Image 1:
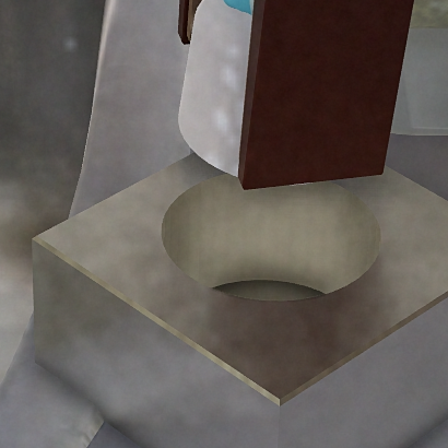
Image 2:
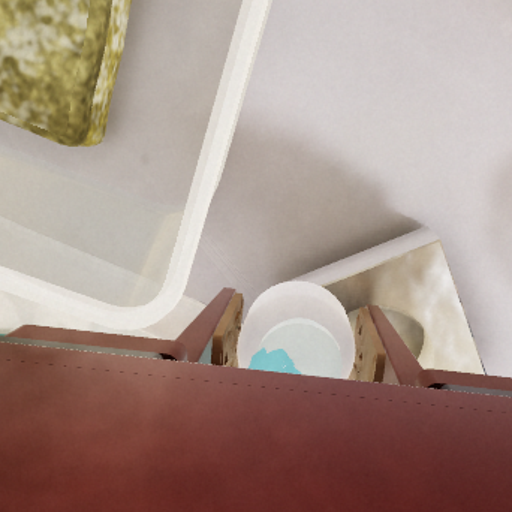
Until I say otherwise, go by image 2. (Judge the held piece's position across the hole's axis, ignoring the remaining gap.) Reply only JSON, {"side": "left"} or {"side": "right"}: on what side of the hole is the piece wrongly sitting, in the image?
{"side": "left"}

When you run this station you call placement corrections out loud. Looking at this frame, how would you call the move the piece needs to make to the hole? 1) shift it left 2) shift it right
2

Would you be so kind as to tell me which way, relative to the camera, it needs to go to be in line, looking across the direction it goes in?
Away from the camera

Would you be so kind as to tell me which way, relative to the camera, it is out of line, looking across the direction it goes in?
Toward the camera

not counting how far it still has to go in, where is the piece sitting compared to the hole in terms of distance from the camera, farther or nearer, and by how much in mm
nearer, 8.8 mm

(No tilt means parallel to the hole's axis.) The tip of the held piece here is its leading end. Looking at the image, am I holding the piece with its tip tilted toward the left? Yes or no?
Yes

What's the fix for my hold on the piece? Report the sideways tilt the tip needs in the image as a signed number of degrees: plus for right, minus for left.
4°

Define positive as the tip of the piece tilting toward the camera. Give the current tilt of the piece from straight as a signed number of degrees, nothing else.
-5

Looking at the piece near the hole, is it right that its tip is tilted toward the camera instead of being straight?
No
